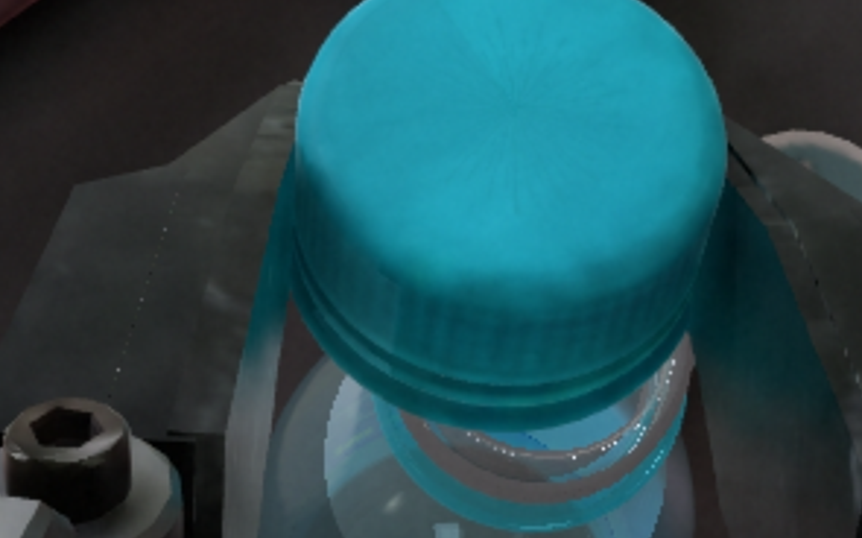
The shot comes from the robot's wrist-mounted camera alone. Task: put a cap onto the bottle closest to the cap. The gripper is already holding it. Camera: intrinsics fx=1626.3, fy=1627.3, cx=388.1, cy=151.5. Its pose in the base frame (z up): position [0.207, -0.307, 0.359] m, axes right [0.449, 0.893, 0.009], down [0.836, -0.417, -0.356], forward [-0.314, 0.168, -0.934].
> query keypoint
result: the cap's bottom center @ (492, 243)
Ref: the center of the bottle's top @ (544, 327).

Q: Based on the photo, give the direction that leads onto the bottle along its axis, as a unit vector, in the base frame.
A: [0.00, 0.00, -1.00]
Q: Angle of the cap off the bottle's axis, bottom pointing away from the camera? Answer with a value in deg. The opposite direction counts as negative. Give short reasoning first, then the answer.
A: Bottom at (492, 243)
10 mm back along its center line: (504, 170)
If it were straight, that would be at (501, 200)
The difference has a component of 31.1 px away from the camera
At about 13.14 px/mm, that's 31.1 / 13.14 = 2.4 mm
Its upper end leans asin(2.4 / 10) = 14° that way, so its bottom points towards the camera
=> -14
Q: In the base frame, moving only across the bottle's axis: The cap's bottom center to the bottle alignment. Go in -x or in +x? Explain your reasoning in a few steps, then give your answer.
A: Move right ≈ 6.0 mm, along [0.70, 0.71, 0.00]
Move away from the camera ≈ -1.3 mm, along [-0.71, 0.70, 0.00]
x: 6.0 × 0.7 + -1.3 × -0.71 = 5.1 mm
=> +x
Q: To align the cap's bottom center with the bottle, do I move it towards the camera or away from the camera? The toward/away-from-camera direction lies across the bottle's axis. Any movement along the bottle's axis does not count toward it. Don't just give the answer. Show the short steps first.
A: Bottom at (492, 243), bottle at (544, 327)
Gap along the axis ≈ 13.6 mm
Pushed straight on, it lands at (481, 292)
Its miss has a component of 14.8 px away from the camera
Scale that way ≈ 11.42 px/mm
Offset = 14.8 / 11.42 = 1.3 mm
=> Towards
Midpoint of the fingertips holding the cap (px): (491, 131)
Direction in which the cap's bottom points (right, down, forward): [-0.04, 0.57, 0.82]
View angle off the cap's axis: 32 deg
